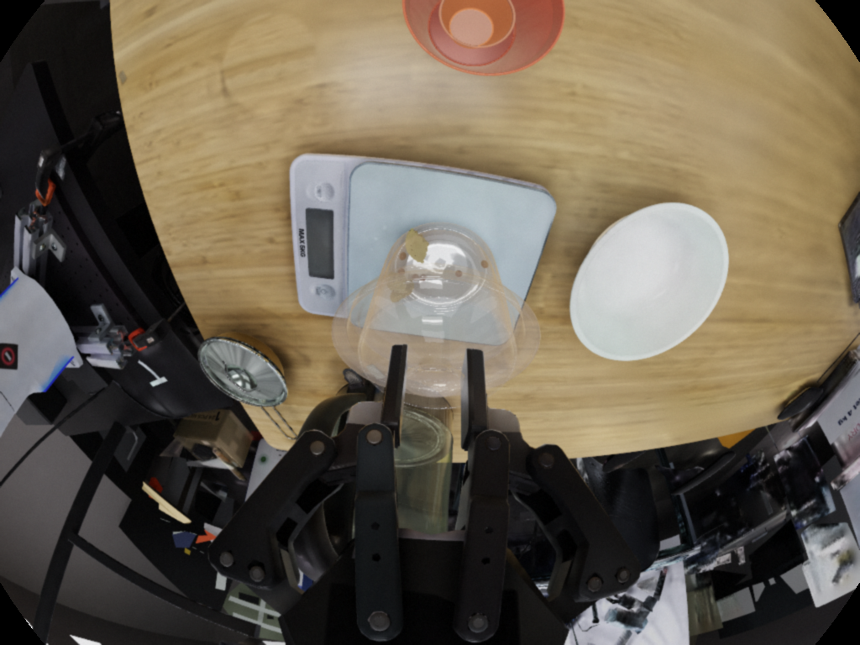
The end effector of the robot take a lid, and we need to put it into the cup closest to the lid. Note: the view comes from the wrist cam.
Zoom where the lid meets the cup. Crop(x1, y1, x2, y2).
crop(230, 110, 620, 500)
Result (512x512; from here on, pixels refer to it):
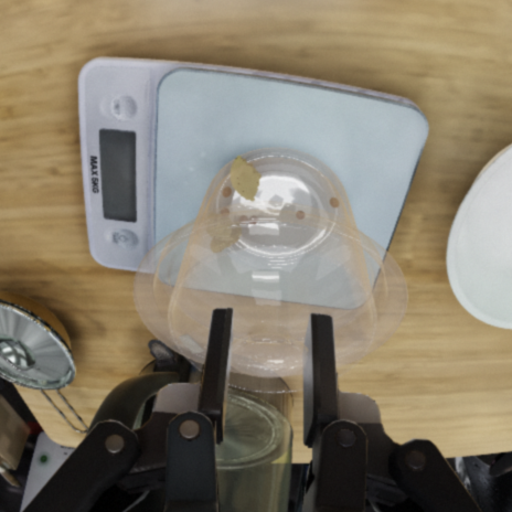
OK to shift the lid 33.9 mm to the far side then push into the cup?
Not yet. Swing the lid's back end 12.6° to the near side, pivoting on its leading end. Then make that move, and guide it straight in.
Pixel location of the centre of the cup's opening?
(271, 331)
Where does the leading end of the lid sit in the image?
(270, 283)
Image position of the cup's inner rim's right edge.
(372, 334)
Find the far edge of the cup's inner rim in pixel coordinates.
(269, 391)
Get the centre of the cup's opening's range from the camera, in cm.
19.1 cm
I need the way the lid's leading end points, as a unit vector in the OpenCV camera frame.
[0.04, -0.79, 0.61]
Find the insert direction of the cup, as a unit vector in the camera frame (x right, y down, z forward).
[0.04, -0.64, 0.77]
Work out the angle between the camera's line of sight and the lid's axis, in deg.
52.7°
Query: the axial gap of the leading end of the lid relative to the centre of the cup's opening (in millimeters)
9.5 mm
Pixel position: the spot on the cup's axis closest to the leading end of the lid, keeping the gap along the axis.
(271, 347)
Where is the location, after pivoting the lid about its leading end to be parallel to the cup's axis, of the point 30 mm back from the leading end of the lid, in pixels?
(267, 347)
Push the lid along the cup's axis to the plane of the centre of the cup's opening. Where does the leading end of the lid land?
(271, 267)
